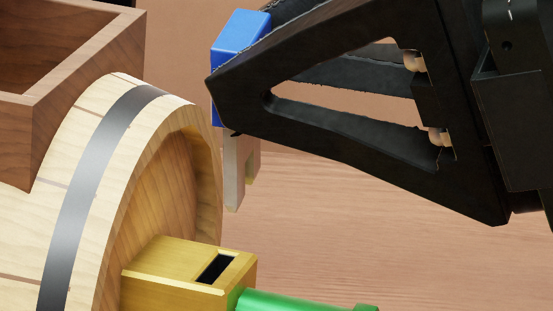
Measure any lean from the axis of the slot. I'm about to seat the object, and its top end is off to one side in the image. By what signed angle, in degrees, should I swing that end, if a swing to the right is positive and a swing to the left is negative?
4.1°
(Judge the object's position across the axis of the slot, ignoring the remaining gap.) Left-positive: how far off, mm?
-5.9 mm
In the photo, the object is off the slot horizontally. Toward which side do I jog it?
The left side
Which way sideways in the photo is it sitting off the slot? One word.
right
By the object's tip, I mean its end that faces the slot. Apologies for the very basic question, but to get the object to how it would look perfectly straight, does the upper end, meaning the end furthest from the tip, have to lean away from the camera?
Yes
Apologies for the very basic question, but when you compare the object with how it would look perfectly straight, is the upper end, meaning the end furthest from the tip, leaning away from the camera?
No
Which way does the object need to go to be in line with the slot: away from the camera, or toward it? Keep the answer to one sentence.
It needs to go away from the camera.
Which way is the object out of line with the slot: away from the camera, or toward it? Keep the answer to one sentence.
It is out of line toward the camera.
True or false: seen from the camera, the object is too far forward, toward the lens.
True
